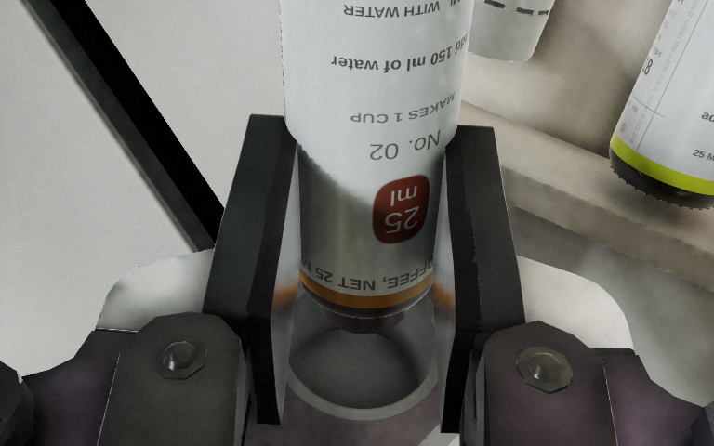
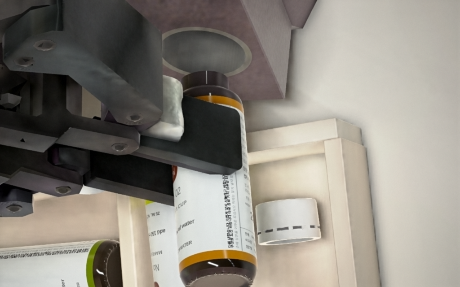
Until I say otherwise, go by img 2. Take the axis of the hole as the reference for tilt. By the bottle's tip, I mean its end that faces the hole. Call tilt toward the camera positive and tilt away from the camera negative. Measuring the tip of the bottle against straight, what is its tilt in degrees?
+2°
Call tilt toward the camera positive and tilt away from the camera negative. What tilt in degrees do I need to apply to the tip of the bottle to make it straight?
-2°
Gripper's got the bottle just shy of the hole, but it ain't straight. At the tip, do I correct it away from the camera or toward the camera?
Away
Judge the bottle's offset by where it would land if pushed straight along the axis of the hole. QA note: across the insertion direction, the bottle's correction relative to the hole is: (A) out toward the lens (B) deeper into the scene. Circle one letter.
A
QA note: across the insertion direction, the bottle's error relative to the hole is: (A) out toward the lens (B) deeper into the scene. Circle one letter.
B
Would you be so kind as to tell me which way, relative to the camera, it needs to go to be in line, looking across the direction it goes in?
Toward the camera
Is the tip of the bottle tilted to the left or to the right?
The tip is tilted to the left.
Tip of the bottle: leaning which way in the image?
Left
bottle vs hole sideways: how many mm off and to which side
1.5 mm, right
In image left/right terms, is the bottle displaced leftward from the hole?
No
